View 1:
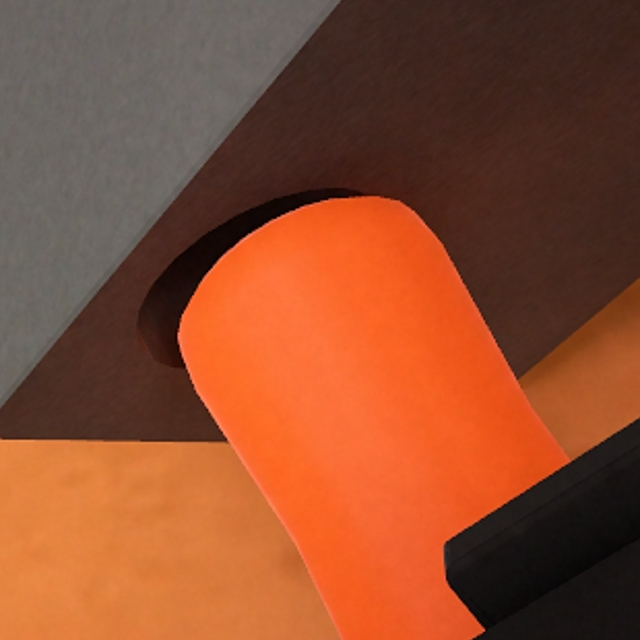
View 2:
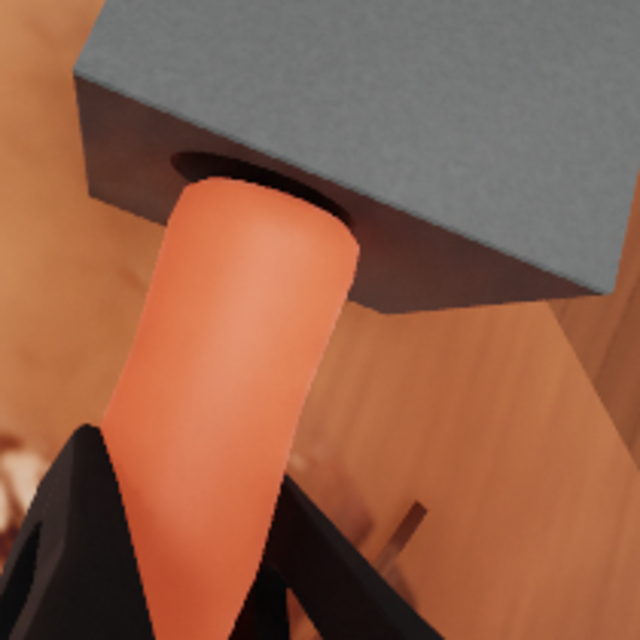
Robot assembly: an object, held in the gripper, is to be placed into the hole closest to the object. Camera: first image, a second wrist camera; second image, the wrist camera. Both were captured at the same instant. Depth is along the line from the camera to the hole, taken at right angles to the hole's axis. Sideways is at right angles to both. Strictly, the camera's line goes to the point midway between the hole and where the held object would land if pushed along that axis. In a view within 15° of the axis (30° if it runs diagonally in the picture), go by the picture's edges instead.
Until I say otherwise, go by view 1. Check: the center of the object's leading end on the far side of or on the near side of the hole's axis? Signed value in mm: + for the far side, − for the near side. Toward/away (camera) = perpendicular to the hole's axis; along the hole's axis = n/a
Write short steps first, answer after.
View 1: leading end at [293, 277], hole at [266, 284]
View 2: leading end at [274, 209], hole at [261, 194]
Let g be the gap along the axis, d the offset away from view 1's camera, and s the offset to the right in view 1
s ≈ 3.3 mm
In view 1 it looks 0.8 mm out along the axis: 0.87 g + 0.49 d - 0.01 s = 0.8
In view 2 it looks 3.1 mm across the axis (right is positive): -0.64 d + 0.77 s = 3.1
Solving: g = 1.4 mm, d = -0.9 mm
Answer: -0.9
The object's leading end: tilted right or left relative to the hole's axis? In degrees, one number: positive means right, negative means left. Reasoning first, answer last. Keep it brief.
Leading end at [293, 277]
30 mm back along its center line: [413, 479]
If it were straight, that would be at [408, 482]
The difference has a component of 5.9 px right
At about 9.06 px/mm, that's 5.9 / 9.06 = 0.7 mm
Its tail end leans asin(0.7 / 30) = 1° that way, so its leading end points left
Answer: -1
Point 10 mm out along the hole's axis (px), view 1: [300, 348]
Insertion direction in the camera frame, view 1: [-0.37, -0.78, 0.50]
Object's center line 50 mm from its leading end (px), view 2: [174, 501]
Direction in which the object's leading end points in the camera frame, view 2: [0.32, -0.90, 0.31]
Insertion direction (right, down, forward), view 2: [0.34, -0.89, 0.31]
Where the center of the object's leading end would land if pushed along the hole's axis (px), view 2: [276, 202]
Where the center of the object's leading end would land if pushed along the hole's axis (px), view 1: [288, 269]
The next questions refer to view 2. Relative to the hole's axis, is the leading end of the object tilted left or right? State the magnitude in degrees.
Left, 1 degree
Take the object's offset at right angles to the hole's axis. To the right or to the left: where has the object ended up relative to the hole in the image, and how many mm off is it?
To the right, 3.0 mm
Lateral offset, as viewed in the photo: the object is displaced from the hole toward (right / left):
Right
